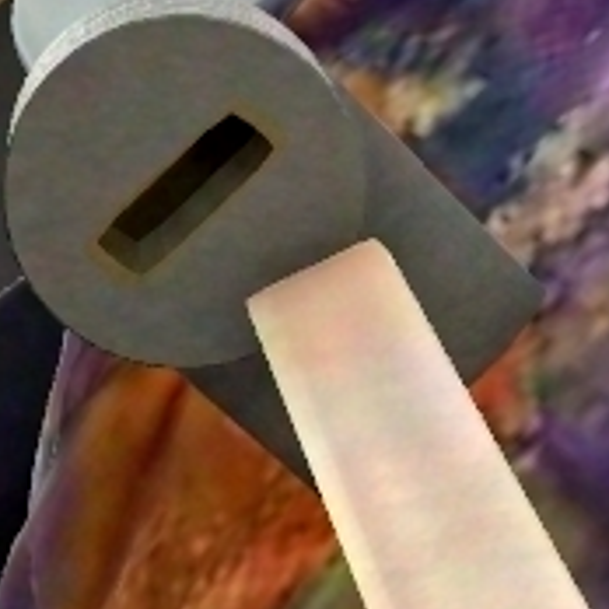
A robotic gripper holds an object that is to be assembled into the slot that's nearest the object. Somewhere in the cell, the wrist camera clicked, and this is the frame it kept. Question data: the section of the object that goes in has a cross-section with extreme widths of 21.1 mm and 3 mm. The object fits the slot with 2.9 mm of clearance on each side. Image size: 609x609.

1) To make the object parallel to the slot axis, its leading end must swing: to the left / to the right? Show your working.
Leading end at (314, 271)
50 mm back along its center line: (386, 422)
If it were straight, that would be at (350, 362)
The difference has a component of 35.7 px to the right
At about 8.19 px/mm, that's 35.7 / 8.19 = 4.4 mm
Its back end leans asin(4.4 / 50) = 5° that way, so its leading end points to the left
Final answer: Right

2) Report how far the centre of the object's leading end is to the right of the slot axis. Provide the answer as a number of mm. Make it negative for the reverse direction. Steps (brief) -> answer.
Leading end at (314, 271), slot at (186, 194)
Gap along the axis ≈ 1.0 mm
Pushed straight in, it lands at (314, 270)
Its miss has a component of 126.7 px to the right
Scale that way ≈ 7.18 px/mm
Offset = 126.7 / 7.18 = 17.6 mm
Final answer: 17.6

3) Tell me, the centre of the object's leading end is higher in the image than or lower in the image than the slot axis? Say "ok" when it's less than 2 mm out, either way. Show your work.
Leading end at (314, 271), slot at (186, 194)
Gap along the axis ≈ 1.0 mm
Pushed straight in, it lands at (314, 270)
Its miss has a component of 79.4 px toward the bottom of the picture
Scale that way ≈ 7.01 px/mm
Offset = 79.4 / 7.01 = 11.3 mm
Final answer: Lower

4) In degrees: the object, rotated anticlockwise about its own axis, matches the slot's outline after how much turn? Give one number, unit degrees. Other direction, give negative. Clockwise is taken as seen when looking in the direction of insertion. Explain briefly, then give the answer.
Across its leading end, its midline runs from (248, 302) to (381, 241)
Matched to the slot, that would run from (262, 320) to (368, 222)
So it's rolled about 20° clockwise
Final answer: 20

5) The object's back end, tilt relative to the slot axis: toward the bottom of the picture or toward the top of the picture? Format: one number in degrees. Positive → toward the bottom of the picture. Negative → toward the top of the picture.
9

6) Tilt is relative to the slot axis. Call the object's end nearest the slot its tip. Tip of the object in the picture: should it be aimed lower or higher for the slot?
lower
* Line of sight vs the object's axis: 24 degrees
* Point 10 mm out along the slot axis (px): (188, 208)
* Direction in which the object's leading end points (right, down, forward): [-0.24, -0.36, 0.90]
